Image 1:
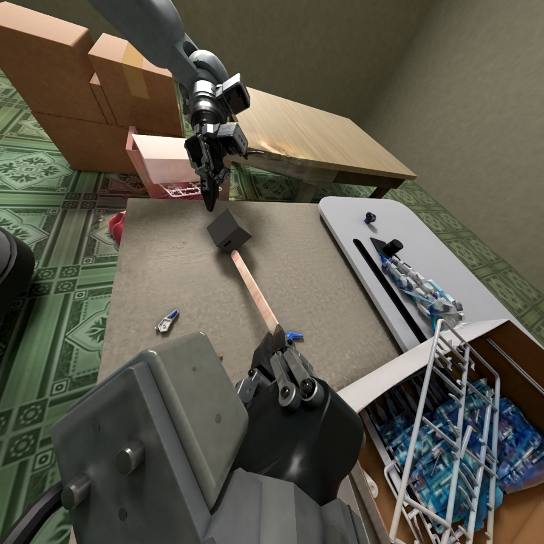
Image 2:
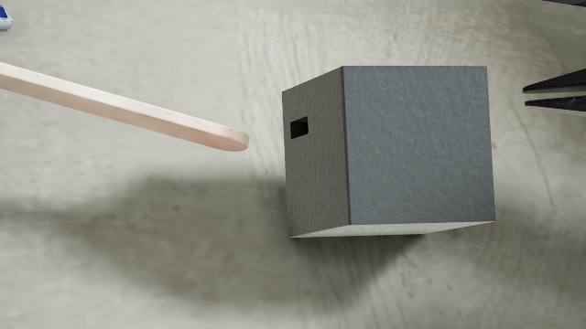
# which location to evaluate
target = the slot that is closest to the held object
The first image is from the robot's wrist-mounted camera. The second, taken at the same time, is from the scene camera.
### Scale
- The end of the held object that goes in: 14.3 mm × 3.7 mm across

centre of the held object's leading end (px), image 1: [233, 251]
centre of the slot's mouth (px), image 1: [227, 243]
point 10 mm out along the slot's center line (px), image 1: [229, 247]
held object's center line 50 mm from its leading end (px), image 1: [243, 271]
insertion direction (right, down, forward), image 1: [-0.51, -0.79, 0.33]
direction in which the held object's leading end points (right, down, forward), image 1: [-0.47, -0.68, 0.57]
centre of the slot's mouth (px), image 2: [299, 127]
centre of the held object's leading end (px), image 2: [246, 144]
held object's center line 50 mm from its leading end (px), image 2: [91, 101]
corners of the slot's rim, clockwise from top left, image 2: [290, 122], [307, 115], [308, 133], [290, 139]
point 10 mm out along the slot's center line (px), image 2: [267, 128]
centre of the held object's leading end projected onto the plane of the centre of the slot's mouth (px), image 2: [299, 144]
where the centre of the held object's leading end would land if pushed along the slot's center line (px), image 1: [229, 244]
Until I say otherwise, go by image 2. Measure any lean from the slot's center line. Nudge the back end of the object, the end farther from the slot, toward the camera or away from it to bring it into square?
Away from it
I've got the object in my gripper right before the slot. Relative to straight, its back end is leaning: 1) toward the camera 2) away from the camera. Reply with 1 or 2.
1
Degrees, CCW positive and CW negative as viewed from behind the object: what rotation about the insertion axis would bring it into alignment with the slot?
-5°
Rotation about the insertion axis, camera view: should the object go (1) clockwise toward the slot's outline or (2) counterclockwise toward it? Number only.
1
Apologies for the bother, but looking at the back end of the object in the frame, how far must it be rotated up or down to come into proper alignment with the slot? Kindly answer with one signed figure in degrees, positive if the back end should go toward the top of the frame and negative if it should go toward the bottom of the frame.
-15°
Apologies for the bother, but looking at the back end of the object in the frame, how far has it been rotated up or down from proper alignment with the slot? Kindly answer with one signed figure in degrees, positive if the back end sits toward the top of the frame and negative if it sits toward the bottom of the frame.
+15°
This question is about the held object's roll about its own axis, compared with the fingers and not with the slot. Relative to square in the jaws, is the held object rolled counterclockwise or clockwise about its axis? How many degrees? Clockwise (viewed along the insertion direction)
counterclockwise, 6°
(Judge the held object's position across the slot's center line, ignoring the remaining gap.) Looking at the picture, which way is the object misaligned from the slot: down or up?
Down
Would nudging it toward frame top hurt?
No
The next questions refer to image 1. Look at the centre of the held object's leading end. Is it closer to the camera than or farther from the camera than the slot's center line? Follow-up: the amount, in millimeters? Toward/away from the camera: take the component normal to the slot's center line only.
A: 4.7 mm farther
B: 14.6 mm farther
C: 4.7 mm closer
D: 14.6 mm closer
A
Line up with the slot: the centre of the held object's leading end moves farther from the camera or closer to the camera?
closer
